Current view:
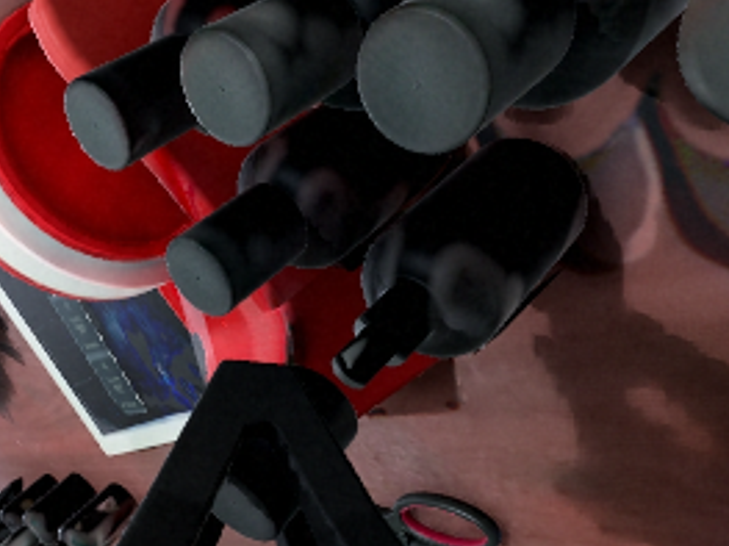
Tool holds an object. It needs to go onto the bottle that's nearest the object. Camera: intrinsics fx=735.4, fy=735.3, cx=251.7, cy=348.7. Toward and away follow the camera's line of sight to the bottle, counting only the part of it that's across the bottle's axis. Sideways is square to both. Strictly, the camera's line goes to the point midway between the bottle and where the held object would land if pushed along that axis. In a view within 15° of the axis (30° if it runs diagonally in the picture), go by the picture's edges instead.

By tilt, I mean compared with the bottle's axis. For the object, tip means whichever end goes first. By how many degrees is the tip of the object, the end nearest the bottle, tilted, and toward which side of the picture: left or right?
3° to the left
